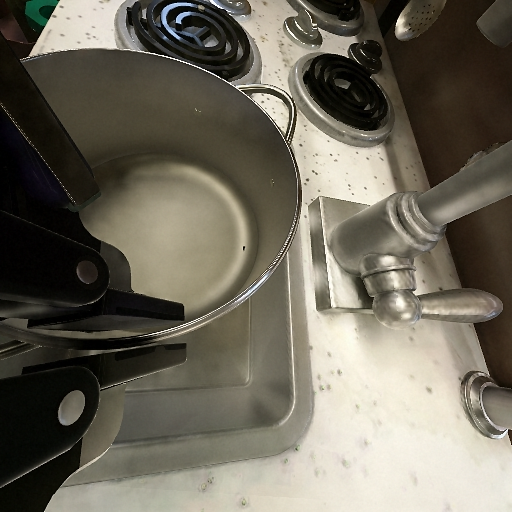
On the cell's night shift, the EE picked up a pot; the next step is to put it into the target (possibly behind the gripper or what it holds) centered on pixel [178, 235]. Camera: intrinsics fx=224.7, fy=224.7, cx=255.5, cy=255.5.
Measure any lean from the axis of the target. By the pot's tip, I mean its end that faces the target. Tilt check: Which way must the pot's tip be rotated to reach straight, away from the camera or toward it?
The tip must be rotated 2.8° away from the camera.
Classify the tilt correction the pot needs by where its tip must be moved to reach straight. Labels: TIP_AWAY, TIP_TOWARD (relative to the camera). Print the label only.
TIP_AWAY
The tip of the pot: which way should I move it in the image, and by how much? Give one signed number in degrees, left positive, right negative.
3.5°
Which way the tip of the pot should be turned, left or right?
It should be turned to the left.
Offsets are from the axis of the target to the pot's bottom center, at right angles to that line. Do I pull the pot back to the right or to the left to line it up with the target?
right
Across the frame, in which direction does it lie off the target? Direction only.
left
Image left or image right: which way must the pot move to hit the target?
Image right
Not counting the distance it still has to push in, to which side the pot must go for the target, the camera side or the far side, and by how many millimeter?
To the far side, 2.6 mm.
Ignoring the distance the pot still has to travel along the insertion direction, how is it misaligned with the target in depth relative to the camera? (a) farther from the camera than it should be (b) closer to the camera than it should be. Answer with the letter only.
b
